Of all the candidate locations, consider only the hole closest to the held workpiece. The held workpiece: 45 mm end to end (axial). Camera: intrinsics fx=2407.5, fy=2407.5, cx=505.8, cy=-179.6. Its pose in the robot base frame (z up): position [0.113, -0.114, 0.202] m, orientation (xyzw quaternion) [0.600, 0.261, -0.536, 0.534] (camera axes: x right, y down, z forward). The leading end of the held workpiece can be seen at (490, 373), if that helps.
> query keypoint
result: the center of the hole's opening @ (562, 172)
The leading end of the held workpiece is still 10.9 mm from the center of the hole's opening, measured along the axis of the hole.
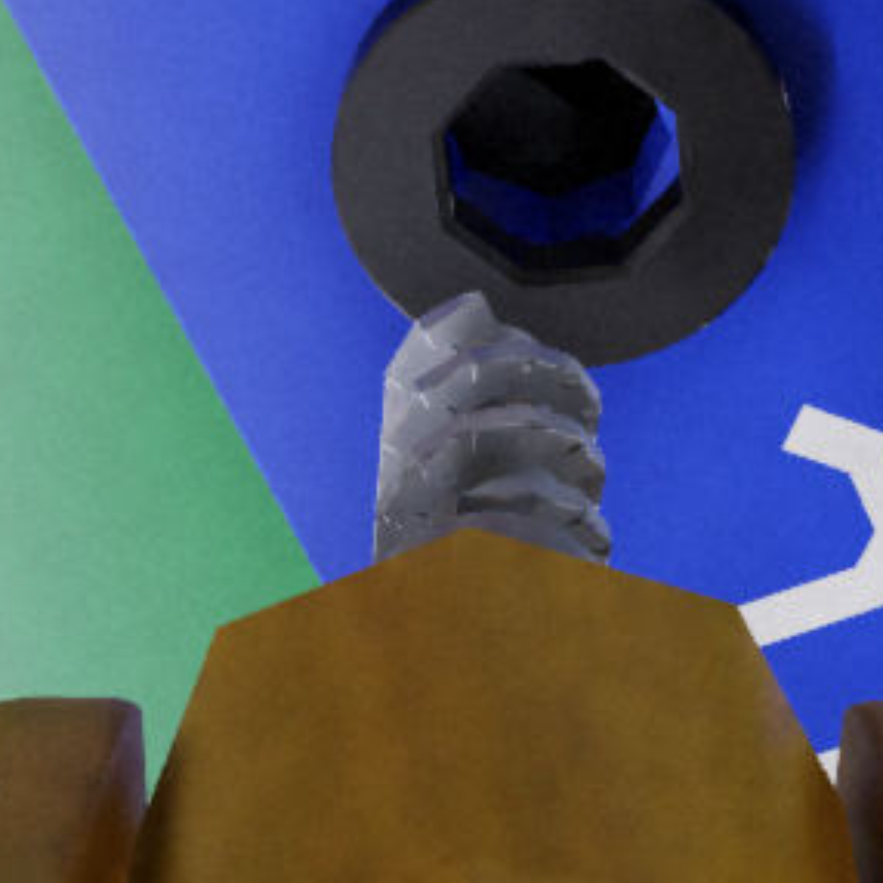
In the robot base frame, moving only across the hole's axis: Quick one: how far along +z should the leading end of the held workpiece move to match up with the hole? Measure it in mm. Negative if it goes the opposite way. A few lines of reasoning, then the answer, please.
Move right ≈ 3.5 mm, along [0.30, -0.25, -0.92]
Move to the far side ≈ -5.0 mm, along [0.70, -0.59, 0.39]
z: 3.5 × -0.92 + -5.0 × 0.39 = -5.2 mm
Answer: -5.2
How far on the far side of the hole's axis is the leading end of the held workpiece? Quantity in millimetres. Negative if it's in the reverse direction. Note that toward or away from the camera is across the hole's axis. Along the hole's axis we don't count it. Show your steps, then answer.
Leading end at (490, 373), hole at (562, 172)
Gap along the axis ≈ 10.9 mm
Pushed straight in, it lands at (494, 256)
Its miss has a component of 84.4 px to the far side
Scale that way ≈ 17.05 px/mm
Offset = 84.4 / 17.05 = 5.0 mm
Answer: +5.0
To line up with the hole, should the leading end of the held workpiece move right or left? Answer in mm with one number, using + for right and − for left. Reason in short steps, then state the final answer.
Leading end at (490, 373), hole at (562, 172)
Gap along the axis ≈ 10.9 mm
Pushed straight in, it lands at (494, 256)
Its miss has a component of 67.8 px left
Scale that way ≈ 19.33 px/mm
Offset = 67.8 / 19.33 = 3.5 mm
Answer: +3.5
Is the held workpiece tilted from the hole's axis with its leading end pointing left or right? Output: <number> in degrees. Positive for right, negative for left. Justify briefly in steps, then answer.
Leading end at (490, 373)
30 mm back along its center line: (489, 845)
If it were straight, that would be at (476, 838)
The difference has a component of 12.8 px right
At about 27.64 px/mm, that's 12.8 / 27.64 = 0.5 mm
Its back end leans asin(0.5 / 30) = 1° that way, so its leading end points left
Answer: -1
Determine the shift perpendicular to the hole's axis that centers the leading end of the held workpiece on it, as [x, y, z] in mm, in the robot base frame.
[-2.4, 2.1, -5.2]
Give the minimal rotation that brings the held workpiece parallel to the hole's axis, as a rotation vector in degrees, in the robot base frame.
[0, 0, 1]
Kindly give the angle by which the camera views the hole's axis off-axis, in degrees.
28
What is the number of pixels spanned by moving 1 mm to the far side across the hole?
17.3
